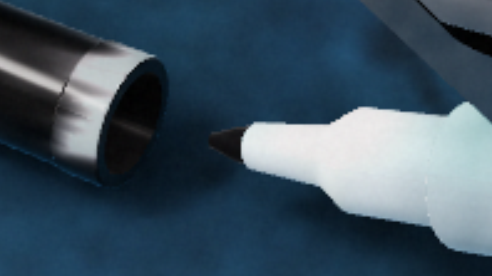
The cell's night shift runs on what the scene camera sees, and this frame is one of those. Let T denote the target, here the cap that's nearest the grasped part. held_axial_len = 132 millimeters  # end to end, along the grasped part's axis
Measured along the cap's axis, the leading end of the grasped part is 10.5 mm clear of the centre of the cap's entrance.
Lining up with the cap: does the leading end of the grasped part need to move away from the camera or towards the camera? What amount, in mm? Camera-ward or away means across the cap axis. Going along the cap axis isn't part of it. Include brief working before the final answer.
Leading end at [212, 140], cap at [133, 123]
Gap along the axis ≈ 10.5 mm
Pushed straight in, it lands at [132, 109]
Its miss has a component of 5.9 px towards the camera
Scale that way ≈ 3.59 px/mm
Offset = 5.9 / 3.59 = 1.6 mm
Answer: 1.6 mm away
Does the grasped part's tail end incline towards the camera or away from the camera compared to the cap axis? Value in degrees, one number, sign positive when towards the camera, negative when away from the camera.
15
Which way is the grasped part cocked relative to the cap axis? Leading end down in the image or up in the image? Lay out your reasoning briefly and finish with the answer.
Leading end at [212, 140]
30 mm back along its center line: [435, 171]
If it were straight, that would be at [448, 233]
The difference has a component of 52.6 px up in the image
At about 9.26 px/mm, that's 52.6 / 9.26 = 5.7 mm
Its tail end leans asin(5.7 / 30) = 11° that way, so its leading end points down in the image
Answer: Down
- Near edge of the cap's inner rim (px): [112, 115]
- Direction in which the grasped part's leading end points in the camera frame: [-0.80, -0.14, 0.59]
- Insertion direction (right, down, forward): [-0.86, -0.36, 0.37]
